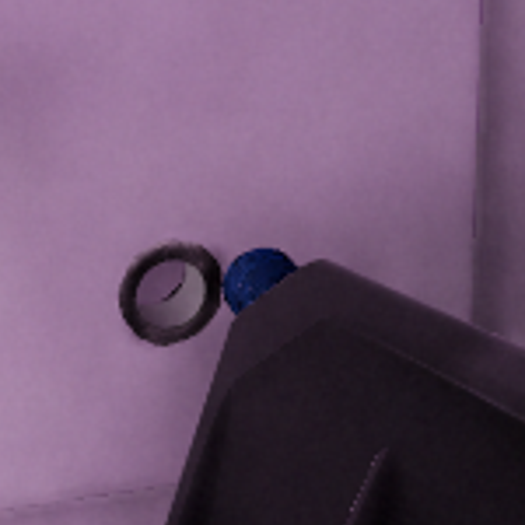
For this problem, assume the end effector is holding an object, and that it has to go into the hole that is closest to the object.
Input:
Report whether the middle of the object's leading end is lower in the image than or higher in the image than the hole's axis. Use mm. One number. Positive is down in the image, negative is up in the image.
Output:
-9

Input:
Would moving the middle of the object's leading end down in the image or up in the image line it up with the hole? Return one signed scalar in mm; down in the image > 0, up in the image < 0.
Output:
9

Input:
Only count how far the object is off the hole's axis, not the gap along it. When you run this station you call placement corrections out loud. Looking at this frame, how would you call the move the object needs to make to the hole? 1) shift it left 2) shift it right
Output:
1

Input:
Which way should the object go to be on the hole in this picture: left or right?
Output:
left

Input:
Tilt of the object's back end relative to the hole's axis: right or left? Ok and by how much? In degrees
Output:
Unclear from this view: probably between 11° left and 19° right. I'd look again from closer, or from another side.

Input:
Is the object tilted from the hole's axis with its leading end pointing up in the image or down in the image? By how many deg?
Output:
Unclear from this view: probably between 9° up and 21° down. A closer look or another angle would help.

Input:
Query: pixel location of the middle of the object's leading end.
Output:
(258,281)

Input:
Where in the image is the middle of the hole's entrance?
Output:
(171,295)

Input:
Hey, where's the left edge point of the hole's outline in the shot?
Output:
(135,299)

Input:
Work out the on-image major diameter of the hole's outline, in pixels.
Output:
74 px

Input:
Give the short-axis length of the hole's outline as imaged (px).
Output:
66 px

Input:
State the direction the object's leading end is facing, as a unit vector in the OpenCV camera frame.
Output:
[-0.29, -0.23, 0.93]

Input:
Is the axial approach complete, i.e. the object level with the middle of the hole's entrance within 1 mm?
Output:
No

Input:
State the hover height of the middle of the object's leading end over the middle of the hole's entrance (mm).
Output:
23 mm

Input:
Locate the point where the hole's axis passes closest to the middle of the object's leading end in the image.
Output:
(228,367)

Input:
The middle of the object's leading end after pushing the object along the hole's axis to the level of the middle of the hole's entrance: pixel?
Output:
(197,219)
